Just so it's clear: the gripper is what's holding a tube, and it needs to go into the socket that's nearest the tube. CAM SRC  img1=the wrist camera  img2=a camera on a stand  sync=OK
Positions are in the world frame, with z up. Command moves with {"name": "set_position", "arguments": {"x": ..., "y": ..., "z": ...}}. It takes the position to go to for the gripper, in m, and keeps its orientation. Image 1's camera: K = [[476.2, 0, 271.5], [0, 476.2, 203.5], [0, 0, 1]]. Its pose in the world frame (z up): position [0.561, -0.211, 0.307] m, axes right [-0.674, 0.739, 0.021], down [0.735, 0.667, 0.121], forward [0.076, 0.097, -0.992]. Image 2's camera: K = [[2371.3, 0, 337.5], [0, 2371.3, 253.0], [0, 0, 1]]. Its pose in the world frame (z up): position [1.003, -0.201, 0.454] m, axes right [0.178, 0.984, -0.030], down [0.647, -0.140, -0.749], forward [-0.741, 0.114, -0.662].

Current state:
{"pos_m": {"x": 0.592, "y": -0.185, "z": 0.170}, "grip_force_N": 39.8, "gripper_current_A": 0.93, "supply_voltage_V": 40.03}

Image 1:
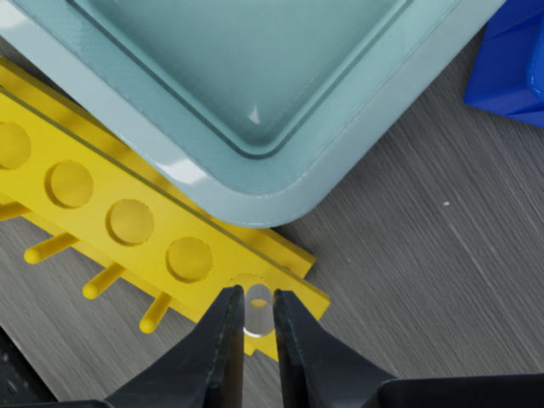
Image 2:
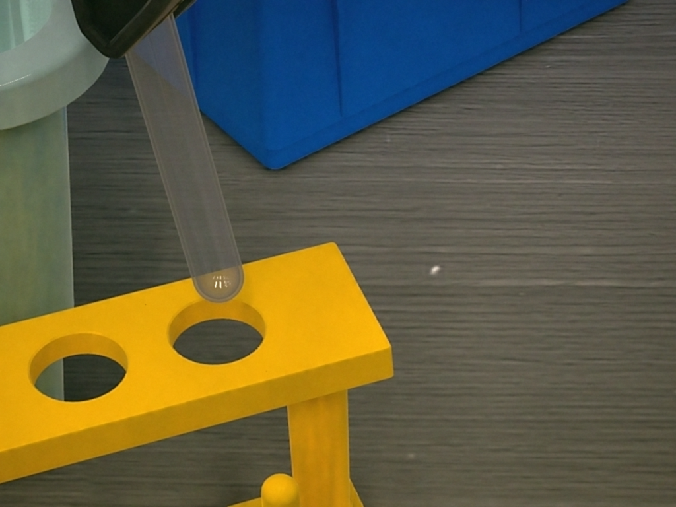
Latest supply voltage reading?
40.03 V
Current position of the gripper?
{"x": 0.592, "y": -0.185, "z": 0.170}
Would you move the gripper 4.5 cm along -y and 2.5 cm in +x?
{"name": "set_position", "arguments": {"x": 0.617, "y": -0.230, "z": 0.170}}
